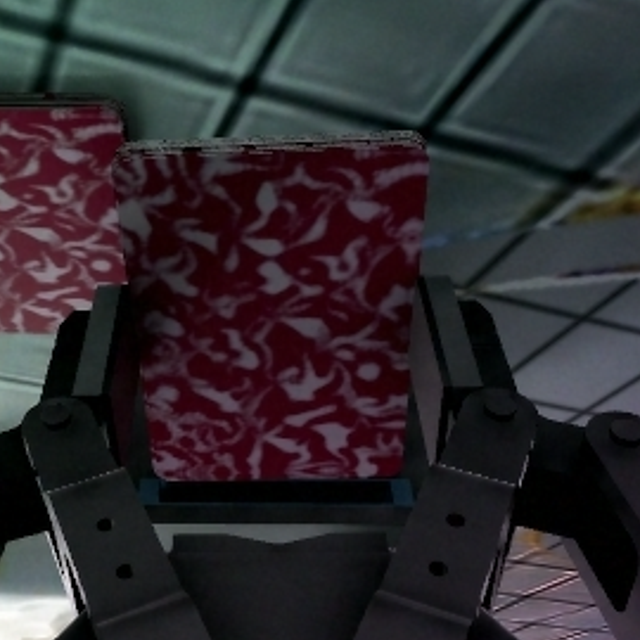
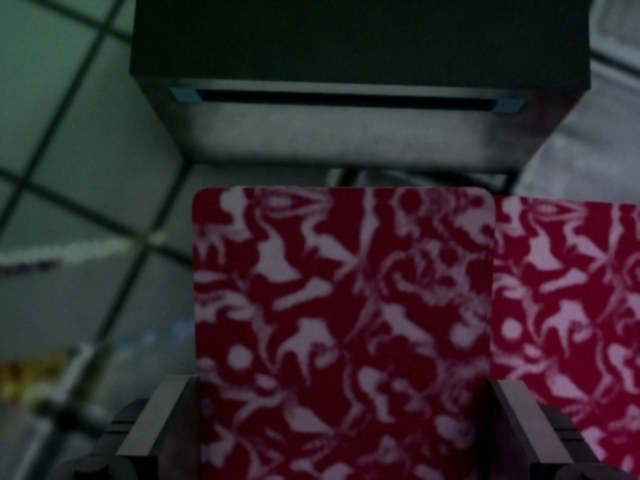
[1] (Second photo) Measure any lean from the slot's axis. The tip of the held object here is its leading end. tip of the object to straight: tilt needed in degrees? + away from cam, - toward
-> +20°

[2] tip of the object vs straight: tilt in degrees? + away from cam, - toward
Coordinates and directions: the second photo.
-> -20°

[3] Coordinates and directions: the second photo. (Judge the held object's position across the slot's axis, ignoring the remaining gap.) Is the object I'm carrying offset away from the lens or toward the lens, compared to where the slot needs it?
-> It's offset toward the lens.

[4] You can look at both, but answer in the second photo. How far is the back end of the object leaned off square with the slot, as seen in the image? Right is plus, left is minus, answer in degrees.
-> 2°

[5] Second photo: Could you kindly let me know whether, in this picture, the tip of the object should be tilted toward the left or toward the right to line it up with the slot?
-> The tip should be tilted toward the right.

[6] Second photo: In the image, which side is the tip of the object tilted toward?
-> Left
